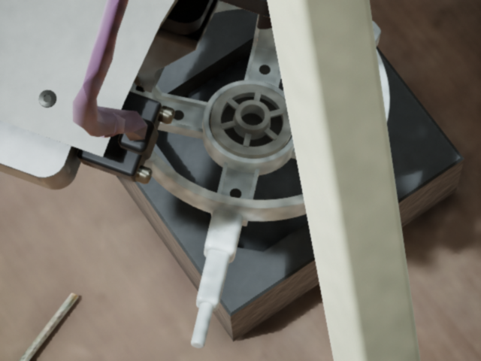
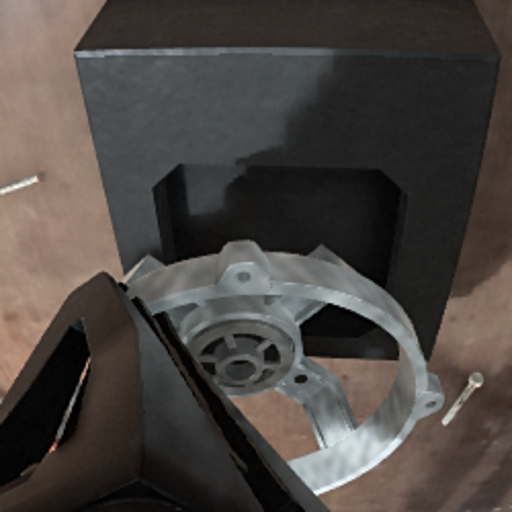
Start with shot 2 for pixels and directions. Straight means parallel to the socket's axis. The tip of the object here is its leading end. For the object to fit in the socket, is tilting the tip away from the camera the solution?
No
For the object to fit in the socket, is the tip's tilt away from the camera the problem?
Yes
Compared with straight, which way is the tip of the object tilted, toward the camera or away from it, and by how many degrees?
Away from the camera, 7°
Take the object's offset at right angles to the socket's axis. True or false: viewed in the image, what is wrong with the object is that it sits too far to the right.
False
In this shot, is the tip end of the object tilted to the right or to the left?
It's tilted to the left.
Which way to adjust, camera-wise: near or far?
Near.
